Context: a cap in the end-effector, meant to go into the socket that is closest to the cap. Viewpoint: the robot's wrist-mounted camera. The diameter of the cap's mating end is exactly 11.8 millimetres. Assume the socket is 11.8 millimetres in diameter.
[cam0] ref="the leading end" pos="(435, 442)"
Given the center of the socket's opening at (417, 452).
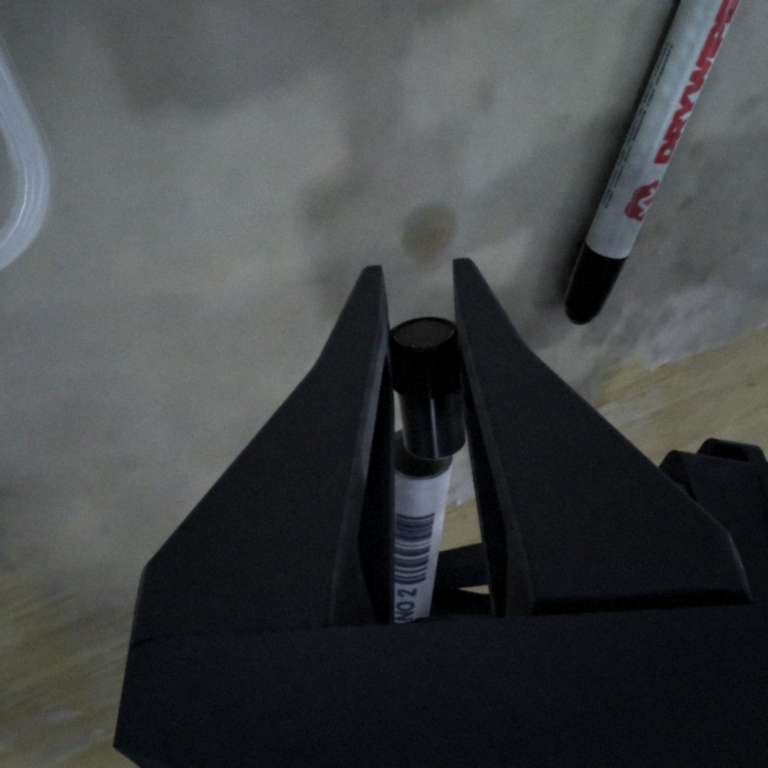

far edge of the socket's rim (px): (420, 430)
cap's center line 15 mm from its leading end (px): (428, 375)
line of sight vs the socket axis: 42.3°
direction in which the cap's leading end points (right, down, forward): [0.12, 0.85, 0.52]
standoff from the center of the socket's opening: 5.0 mm
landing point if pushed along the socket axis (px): (433, 459)
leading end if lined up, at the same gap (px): (419, 435)

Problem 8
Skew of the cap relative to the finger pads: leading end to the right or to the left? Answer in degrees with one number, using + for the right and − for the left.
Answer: 1.1

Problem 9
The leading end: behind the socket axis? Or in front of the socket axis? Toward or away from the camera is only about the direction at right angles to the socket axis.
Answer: in front

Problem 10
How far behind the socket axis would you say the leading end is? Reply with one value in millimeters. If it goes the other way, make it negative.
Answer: -1.4

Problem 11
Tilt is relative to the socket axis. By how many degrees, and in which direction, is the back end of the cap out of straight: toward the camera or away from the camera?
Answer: 10.7°, away from the camera

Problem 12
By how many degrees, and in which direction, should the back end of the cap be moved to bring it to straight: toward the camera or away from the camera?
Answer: 10.7°, toward the camera

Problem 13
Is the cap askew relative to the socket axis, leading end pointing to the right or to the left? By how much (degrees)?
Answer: 10.7° right

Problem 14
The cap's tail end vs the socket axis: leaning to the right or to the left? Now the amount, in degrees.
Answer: 10.7° left
